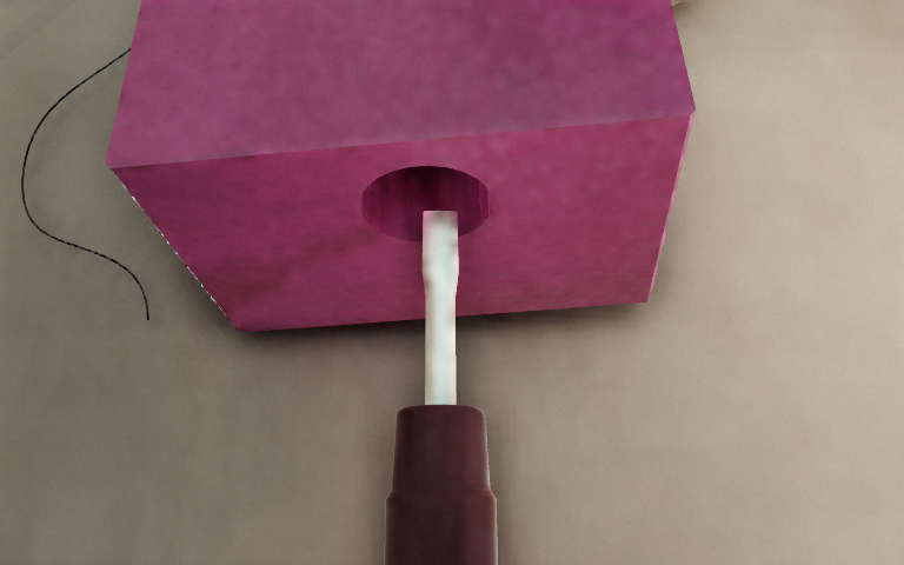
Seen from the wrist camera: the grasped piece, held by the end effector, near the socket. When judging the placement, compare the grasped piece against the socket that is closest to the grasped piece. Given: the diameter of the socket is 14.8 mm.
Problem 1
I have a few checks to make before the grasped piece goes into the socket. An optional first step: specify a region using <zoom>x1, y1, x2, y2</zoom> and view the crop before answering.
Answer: <zoom>140, 20, 590, 470</zoom>
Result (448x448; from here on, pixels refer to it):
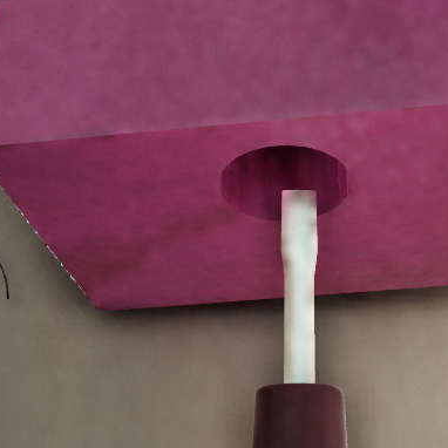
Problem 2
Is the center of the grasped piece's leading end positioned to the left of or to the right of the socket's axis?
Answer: right
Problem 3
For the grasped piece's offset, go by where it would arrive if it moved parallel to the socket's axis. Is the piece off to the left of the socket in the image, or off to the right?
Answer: It's off to the right.
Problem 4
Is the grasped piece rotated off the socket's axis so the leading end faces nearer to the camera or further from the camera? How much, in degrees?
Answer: nearer, 12°
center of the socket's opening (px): (285, 185)
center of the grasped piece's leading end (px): (299, 191)
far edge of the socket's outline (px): (286, 221)
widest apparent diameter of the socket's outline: 133 px
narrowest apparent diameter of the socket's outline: 76 px
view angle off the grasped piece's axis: 68°
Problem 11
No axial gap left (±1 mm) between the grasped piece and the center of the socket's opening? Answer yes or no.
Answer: yes
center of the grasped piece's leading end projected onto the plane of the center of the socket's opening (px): (298, 187)
